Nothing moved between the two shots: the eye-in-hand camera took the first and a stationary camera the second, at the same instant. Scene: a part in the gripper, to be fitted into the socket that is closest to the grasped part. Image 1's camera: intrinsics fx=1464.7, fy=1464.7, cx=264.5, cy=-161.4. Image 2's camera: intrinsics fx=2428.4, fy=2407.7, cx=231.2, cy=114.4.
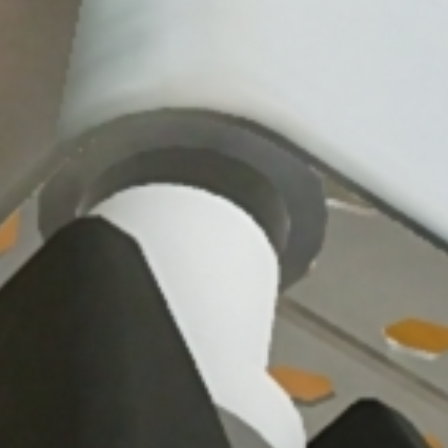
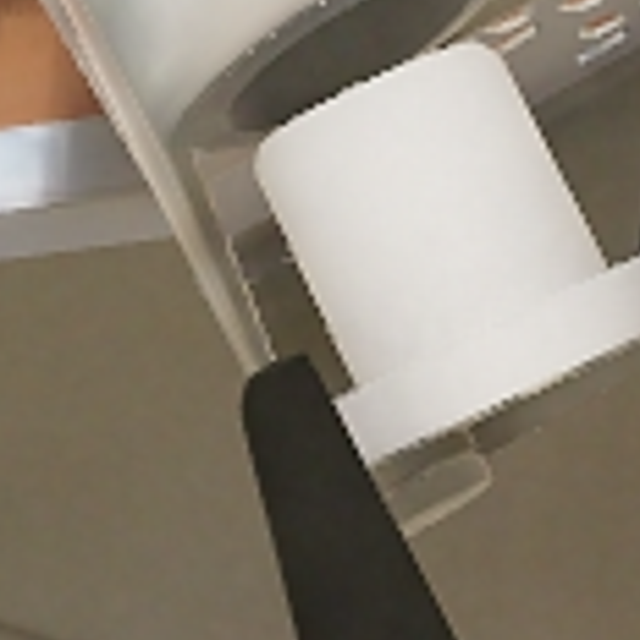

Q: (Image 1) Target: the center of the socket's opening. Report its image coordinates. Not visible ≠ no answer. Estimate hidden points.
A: (182, 226)
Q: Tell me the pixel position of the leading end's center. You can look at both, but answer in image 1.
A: (178, 249)
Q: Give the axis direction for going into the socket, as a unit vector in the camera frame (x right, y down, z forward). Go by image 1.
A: [-0.01, -0.52, 0.86]
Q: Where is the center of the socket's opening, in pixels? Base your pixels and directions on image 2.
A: (351, 50)
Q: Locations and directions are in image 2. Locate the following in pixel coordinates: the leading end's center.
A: (368, 97)
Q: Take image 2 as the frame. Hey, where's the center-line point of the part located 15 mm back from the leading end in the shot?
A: (507, 379)
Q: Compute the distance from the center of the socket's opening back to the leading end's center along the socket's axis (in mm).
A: 2.6 mm
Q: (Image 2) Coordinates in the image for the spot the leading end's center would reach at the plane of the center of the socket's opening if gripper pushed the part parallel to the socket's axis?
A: (342, 53)
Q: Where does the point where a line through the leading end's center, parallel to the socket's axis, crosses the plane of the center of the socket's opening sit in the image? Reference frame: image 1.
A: (179, 219)
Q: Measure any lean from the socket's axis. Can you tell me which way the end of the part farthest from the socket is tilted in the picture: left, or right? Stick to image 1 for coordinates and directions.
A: Left
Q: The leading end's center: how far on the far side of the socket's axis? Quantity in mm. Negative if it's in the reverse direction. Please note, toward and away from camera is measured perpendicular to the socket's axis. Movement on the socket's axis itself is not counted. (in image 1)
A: -0.6
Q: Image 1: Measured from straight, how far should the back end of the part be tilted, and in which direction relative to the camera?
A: 4°, toward the camera
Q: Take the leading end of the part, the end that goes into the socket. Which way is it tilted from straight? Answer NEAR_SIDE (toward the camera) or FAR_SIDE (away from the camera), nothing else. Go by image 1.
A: NEAR_SIDE
